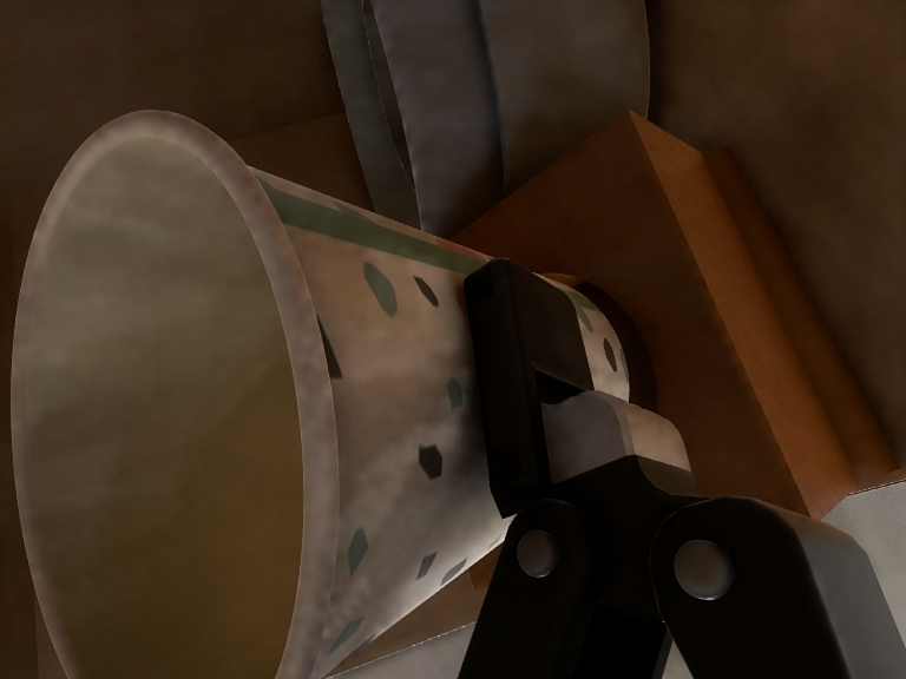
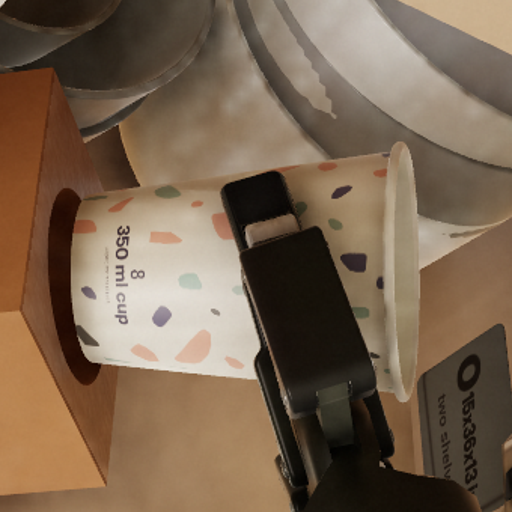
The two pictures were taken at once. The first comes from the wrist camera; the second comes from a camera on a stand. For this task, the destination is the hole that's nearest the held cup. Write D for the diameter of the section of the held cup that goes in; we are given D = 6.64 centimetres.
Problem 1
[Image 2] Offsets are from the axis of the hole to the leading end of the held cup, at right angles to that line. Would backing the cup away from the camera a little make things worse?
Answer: Yes
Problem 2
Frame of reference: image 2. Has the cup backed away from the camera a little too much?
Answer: Yes
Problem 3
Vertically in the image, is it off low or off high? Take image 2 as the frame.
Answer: High
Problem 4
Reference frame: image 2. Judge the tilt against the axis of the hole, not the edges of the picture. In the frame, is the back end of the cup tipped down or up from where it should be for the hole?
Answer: down
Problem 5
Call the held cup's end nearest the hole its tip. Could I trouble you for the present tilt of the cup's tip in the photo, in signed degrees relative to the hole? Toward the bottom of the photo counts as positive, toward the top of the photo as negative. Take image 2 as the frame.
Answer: -5.0°
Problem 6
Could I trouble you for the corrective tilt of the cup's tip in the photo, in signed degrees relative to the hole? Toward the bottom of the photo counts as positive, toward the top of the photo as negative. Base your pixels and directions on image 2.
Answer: +5.0°
